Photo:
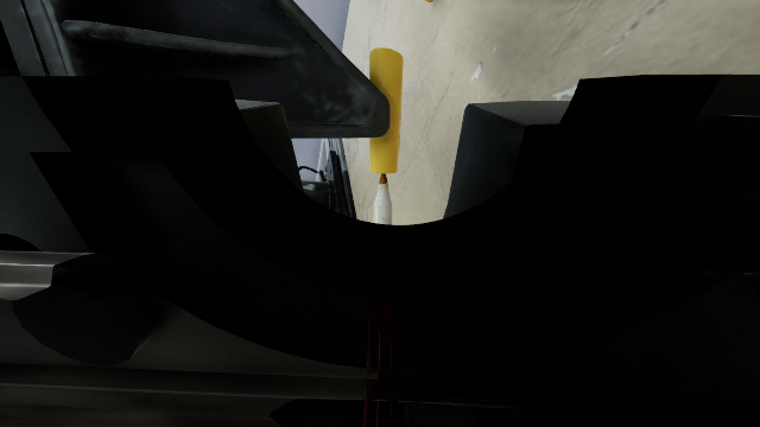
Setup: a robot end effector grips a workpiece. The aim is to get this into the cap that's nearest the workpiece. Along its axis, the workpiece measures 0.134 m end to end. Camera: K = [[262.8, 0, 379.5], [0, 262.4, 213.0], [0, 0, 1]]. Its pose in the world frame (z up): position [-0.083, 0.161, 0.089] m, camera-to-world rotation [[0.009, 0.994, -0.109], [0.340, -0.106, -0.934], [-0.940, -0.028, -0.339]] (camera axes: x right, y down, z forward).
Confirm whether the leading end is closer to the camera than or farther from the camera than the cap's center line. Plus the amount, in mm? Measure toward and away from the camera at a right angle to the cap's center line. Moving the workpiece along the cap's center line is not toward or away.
Unclear from this view: probably between 2 mm closer and 12 mm farther. I'd look again from closer, or from another side.

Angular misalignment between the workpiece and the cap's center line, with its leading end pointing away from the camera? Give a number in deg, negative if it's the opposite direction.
1

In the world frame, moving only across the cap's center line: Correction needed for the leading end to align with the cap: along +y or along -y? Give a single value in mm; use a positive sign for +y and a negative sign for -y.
3

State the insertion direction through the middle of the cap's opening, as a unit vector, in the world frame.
[-0.92, 0.38, 0.11]

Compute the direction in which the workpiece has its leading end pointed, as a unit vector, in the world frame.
[-0.92, 0.37, 0.11]

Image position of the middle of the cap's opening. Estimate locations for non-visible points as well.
(383, 171)

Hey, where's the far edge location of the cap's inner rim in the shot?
(383, 170)

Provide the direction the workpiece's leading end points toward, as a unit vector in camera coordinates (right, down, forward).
[0.01, -0.96, -0.28]

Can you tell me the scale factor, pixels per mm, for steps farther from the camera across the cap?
0.4

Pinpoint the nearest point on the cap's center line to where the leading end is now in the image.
(383, 173)

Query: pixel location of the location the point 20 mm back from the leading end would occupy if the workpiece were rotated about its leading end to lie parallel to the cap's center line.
(382, 218)

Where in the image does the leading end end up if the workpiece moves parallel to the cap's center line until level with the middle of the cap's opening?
(383, 170)

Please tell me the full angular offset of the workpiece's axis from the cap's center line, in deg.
1°
